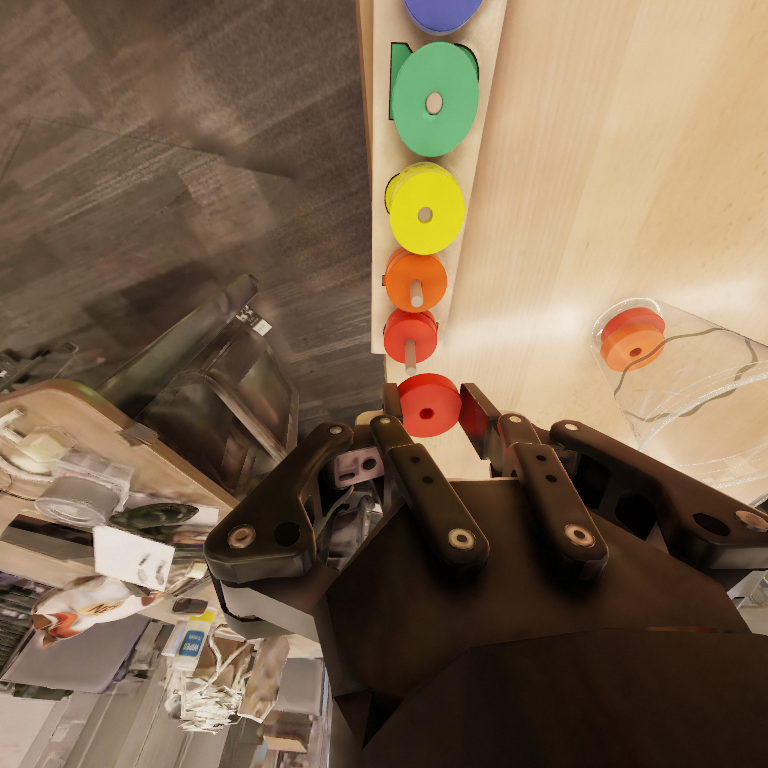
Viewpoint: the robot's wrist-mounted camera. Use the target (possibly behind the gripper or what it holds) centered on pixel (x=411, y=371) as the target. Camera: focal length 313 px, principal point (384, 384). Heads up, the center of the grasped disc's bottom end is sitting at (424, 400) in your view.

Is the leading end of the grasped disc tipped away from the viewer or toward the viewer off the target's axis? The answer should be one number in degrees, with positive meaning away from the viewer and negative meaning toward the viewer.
+4.3

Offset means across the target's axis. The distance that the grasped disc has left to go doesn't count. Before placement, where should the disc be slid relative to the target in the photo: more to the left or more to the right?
It should be slid more to the left.

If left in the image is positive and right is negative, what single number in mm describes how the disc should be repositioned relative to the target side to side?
+6.4 mm

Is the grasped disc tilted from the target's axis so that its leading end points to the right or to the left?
left

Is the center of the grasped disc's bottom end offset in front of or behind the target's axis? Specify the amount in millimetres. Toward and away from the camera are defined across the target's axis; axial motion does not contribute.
in front, 0.9 mm
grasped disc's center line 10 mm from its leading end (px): (427, 412)
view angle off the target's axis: 38.9°
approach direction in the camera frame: [0.03, -0.66, 0.75]
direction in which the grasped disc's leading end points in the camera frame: [-0.06, -0.59, 0.81]
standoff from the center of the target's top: 26.7 mm
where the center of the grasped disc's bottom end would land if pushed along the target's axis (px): (421, 369)
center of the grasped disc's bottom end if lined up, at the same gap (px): (412, 402)
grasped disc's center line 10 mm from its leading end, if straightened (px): (425, 414)
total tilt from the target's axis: 7.2°
